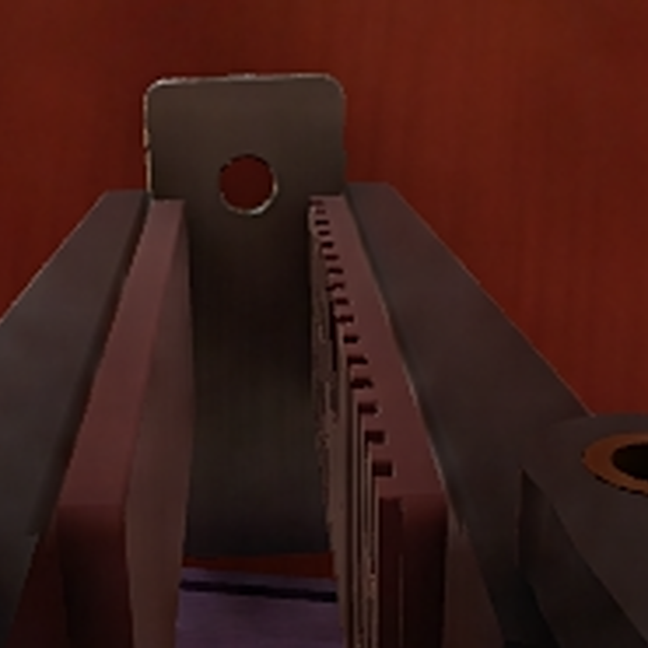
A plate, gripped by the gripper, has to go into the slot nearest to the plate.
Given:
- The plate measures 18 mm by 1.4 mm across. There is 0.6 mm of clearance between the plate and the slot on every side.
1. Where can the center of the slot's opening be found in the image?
(265, 591)
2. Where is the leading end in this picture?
(260, 554)
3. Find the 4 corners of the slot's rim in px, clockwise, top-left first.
(173, 578), (363, 594), (361, 605), (167, 589)
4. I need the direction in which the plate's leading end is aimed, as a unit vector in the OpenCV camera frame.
[0.03, 0.87, 0.49]
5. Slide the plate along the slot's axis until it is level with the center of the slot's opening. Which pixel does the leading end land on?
(260, 571)
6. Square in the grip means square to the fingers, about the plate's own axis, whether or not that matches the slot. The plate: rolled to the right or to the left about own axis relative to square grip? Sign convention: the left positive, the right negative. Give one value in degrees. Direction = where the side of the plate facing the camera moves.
-2
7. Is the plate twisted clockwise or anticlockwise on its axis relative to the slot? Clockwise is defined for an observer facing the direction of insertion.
anticlockwise
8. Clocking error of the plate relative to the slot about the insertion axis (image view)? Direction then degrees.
CCW 12 deg
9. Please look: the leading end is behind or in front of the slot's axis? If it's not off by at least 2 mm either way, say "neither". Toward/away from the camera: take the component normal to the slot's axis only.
behind
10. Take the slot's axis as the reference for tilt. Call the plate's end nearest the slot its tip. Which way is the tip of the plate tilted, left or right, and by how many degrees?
Right, 3 degrees
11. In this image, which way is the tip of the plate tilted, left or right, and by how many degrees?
Right, 3 degrees
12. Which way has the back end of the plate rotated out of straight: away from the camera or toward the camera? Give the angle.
Toward the camera, 4°
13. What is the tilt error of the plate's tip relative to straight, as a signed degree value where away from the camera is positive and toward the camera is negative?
+4°
